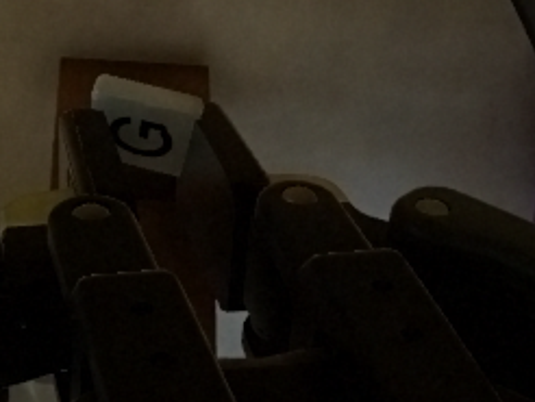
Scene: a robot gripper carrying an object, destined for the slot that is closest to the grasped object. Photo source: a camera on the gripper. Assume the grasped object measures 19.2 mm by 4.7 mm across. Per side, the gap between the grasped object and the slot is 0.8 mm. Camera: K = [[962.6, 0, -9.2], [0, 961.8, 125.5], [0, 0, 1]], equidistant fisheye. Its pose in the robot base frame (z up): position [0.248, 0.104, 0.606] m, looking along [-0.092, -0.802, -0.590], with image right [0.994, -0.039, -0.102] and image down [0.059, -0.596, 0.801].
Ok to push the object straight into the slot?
No. Twist the object 14° counterclockwise, as seen from its tail end. Then guide it straight in.

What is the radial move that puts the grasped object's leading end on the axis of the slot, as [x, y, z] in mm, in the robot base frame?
[-0.4, 0.0, -0.1]

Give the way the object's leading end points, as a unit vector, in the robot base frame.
[0.01, -1.00, 0.01]

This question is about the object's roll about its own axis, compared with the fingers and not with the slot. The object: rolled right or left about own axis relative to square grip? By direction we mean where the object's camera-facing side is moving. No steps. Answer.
Left

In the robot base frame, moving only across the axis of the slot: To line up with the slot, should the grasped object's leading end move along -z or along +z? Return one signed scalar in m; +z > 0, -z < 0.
0.000

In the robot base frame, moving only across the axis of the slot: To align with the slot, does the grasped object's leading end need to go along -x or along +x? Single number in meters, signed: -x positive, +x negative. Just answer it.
0.000
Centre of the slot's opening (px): (133, 185)
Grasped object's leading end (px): (139, 158)
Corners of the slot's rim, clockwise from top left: (81, 169), (186, 175), (186, 202), (79, 196)
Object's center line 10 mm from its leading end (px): (144, 126)
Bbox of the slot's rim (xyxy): [79, 169, 186, 202]
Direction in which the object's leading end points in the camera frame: [0.05, 0.61, 0.79]
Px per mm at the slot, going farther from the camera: 4.3
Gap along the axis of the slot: 0.009 m
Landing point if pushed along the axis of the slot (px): (135, 186)
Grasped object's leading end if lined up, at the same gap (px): (137, 158)
